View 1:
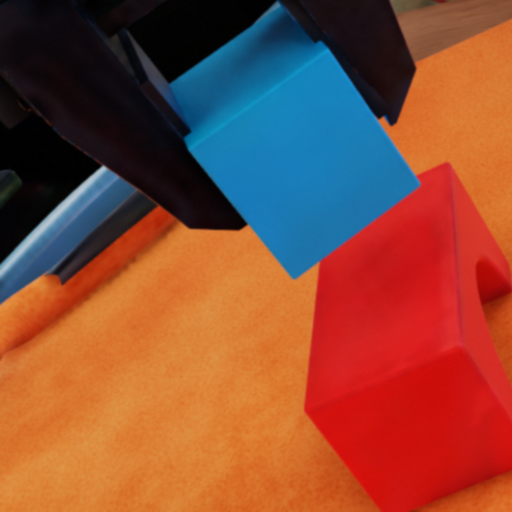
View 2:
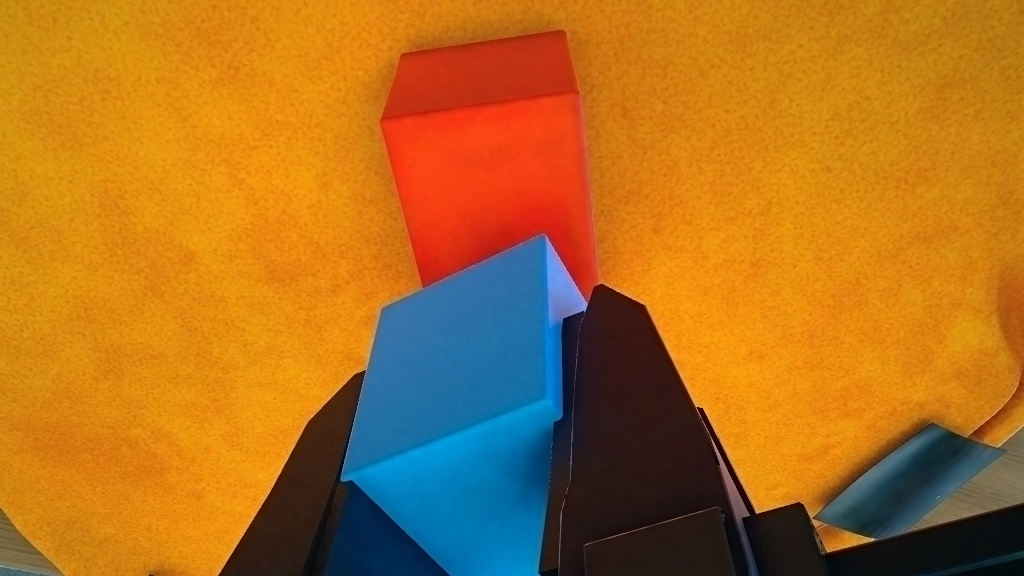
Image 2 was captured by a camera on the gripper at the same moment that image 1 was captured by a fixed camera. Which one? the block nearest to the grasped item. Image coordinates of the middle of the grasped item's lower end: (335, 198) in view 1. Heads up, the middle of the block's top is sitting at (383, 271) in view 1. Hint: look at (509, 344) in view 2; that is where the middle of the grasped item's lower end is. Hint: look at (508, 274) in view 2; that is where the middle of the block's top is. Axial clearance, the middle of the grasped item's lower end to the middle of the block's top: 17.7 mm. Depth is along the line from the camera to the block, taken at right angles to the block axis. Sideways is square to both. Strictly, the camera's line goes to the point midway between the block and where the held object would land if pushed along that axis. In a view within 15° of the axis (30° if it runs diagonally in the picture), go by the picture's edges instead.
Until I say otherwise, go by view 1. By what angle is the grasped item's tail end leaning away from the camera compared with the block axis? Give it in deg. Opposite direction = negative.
-1
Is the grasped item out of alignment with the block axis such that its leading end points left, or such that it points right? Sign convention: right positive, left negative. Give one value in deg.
3
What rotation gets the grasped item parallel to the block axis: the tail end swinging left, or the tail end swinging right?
Right
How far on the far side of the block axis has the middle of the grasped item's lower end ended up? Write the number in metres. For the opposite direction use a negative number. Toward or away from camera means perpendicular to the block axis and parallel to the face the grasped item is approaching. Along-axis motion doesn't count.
0.0000
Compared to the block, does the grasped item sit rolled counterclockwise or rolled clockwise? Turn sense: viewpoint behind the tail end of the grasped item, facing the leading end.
Counterclockwise
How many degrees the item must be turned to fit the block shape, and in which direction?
20° clockwise
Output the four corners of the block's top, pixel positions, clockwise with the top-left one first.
(322, 215), (449, 158), (461, 343), (300, 411)
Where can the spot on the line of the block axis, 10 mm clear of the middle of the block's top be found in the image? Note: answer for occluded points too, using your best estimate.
(356, 230)
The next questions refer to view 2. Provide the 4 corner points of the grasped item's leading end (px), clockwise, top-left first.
(374, 303), (544, 231), (634, 382), (481, 434)
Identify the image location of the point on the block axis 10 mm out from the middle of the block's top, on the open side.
(508, 312)
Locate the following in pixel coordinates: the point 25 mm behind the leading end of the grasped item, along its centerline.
(505, 487)
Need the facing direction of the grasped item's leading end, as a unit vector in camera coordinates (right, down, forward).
[0.02, -0.62, 0.79]
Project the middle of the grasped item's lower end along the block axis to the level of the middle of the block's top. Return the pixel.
(508, 274)
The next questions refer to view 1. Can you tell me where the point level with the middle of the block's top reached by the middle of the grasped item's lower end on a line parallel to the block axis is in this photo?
(383, 271)
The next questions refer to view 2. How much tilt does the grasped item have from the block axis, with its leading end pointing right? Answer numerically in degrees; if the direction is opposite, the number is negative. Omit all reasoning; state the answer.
2
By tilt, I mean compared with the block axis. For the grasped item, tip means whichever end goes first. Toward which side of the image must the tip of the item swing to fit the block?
Left
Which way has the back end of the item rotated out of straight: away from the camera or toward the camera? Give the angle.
Away from the camera, 3°
